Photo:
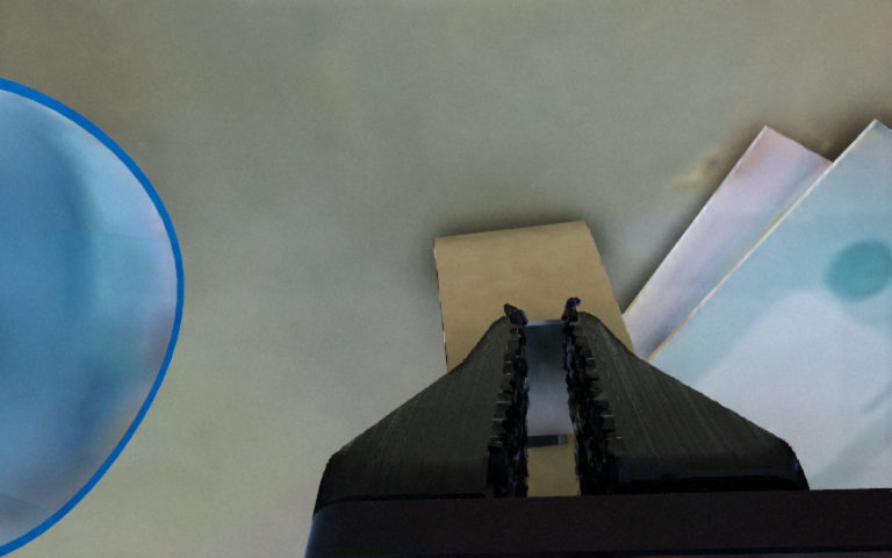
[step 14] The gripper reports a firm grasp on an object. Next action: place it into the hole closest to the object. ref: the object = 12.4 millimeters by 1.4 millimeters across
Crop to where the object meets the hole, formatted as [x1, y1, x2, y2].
[440, 240, 670, 470]
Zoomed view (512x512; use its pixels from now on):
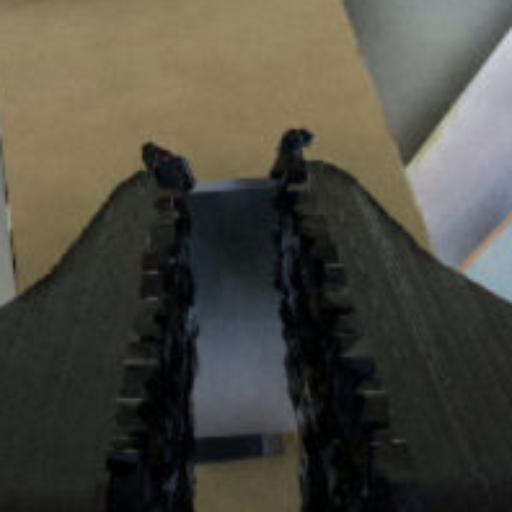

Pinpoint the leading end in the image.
(245, 430)

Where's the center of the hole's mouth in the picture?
(188, 450)

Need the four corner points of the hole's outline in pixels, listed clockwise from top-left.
(110, 446), (262, 428), (268, 454), (113, 472)

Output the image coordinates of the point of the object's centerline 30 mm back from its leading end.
(234, 193)

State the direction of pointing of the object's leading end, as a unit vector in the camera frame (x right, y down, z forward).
[0.10, 0.76, 0.64]

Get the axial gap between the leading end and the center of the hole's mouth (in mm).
2 mm

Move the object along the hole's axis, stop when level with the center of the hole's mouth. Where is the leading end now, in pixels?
(246, 449)

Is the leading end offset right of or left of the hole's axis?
Right

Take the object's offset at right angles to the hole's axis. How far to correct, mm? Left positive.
5 mm

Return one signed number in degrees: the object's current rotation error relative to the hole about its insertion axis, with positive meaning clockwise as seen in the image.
4.3

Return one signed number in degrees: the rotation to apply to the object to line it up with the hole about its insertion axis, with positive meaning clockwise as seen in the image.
-4.3

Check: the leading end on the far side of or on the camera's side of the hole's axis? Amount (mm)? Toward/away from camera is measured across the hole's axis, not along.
0 mm

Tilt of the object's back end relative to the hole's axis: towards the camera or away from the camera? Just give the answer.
Towards

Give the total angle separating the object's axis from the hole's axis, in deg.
6.8 degrees
